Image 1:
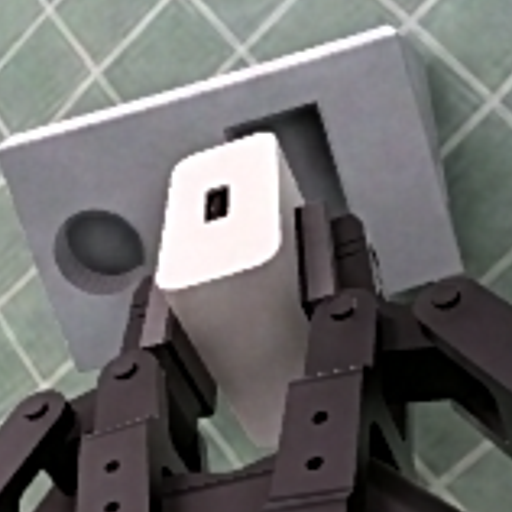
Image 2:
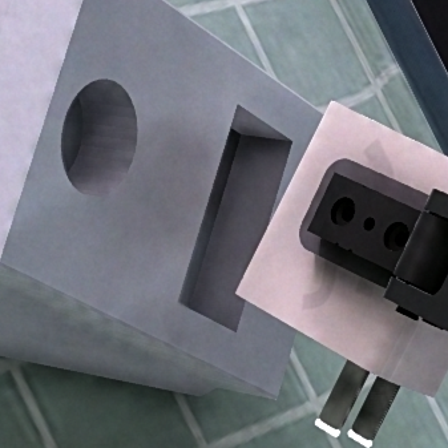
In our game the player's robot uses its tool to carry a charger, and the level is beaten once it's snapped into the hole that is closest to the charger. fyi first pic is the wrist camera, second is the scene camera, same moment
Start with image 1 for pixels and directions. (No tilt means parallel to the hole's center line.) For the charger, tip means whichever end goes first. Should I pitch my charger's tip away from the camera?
Yes.
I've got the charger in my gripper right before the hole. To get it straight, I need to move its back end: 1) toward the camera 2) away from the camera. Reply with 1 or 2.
1
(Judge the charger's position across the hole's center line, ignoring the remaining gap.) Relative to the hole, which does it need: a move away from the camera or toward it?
away
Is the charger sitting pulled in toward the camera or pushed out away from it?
Pulled in toward the camera, 1.2 mm.
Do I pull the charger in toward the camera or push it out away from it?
Push it out away from the camera, 1.2 mm.
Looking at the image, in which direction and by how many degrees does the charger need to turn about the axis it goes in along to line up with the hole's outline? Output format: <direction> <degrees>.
clockwise 4
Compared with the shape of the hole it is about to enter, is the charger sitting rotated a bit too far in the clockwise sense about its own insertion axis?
No
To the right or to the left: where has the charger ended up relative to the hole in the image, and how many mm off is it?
To the left, 8.8 mm
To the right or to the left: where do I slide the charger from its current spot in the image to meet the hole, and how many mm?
To the right, 8.8 mm
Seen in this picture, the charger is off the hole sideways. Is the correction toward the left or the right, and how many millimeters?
Toward the right, 8.8 mm
